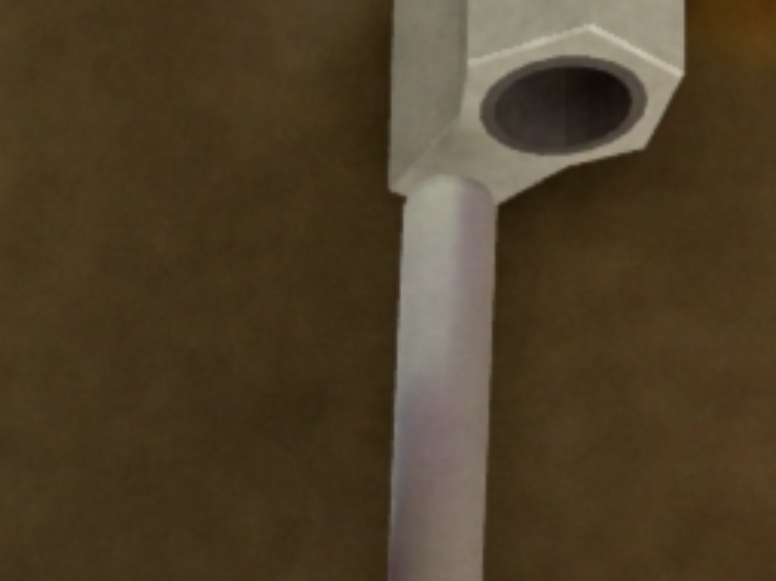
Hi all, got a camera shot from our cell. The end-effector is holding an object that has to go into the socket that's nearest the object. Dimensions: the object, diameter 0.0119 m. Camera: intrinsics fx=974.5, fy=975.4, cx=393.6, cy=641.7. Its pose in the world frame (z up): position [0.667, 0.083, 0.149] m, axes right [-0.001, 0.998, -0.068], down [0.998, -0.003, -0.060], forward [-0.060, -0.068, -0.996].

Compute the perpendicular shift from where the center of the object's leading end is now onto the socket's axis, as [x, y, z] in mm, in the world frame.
[0.4, 13.7, 3.3]
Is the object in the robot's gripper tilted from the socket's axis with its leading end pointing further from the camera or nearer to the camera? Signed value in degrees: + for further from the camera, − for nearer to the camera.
+5
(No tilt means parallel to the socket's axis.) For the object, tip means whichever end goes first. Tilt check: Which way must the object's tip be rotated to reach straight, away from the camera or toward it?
The tip must be rotated 5° toward the camera.
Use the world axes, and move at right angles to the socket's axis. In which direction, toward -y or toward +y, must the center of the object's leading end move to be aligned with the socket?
+y
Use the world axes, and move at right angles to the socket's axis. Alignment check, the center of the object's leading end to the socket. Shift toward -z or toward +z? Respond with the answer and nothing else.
+z
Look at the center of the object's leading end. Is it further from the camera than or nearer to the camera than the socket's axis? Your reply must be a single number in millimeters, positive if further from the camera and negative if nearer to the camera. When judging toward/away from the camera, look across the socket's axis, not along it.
+2.8
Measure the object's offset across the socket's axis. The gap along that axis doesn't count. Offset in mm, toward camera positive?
-2.8 mm
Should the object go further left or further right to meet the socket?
right
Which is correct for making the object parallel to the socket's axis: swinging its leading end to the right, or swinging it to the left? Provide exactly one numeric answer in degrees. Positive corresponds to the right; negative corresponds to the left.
-1
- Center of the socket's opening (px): (562, 109)
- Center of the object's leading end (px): (450, 194)
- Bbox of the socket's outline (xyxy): [494, 66, 631, 148]
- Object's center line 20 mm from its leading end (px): (444, 342)
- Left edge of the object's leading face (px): (406, 195)
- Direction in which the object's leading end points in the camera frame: [0.05, -0.99, 0.14]
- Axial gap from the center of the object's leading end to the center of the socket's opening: 9.1 mm
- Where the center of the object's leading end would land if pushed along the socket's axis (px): (452, 126)
